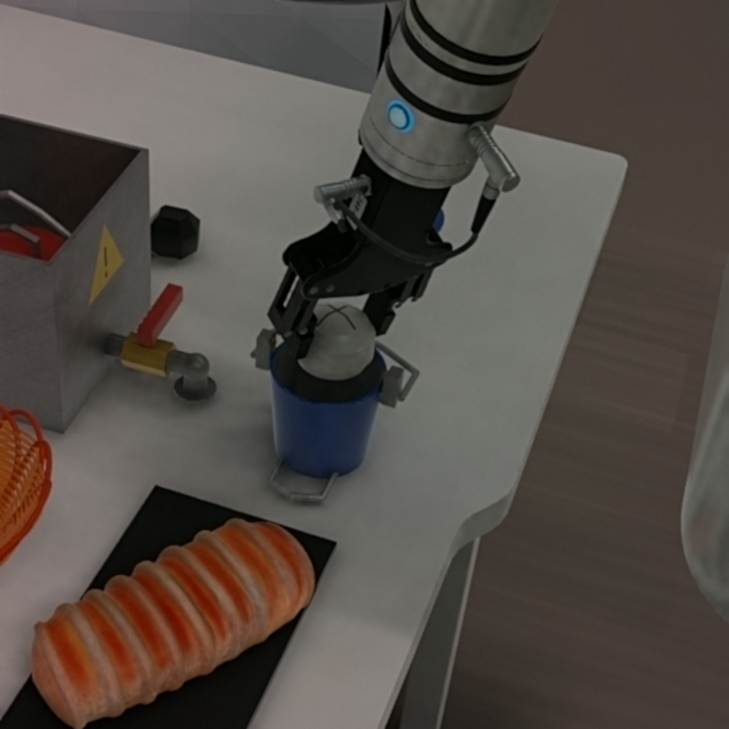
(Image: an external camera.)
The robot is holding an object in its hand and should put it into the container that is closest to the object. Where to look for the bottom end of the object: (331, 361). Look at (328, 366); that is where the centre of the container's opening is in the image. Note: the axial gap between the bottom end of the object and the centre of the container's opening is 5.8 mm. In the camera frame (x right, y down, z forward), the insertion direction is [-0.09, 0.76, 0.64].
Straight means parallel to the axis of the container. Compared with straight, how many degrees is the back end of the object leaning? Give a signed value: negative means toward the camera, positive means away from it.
+5°
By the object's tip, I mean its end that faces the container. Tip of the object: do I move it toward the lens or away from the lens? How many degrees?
Away from the lens, 5°
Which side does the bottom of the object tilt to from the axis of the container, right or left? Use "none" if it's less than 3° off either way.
none
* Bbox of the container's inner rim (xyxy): [273, 331, 384, 403]
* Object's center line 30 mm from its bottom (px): (336, 316)
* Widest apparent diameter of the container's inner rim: 111 px
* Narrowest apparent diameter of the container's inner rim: 72 px
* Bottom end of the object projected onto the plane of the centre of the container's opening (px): (330, 369)
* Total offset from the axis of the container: 2.7 mm
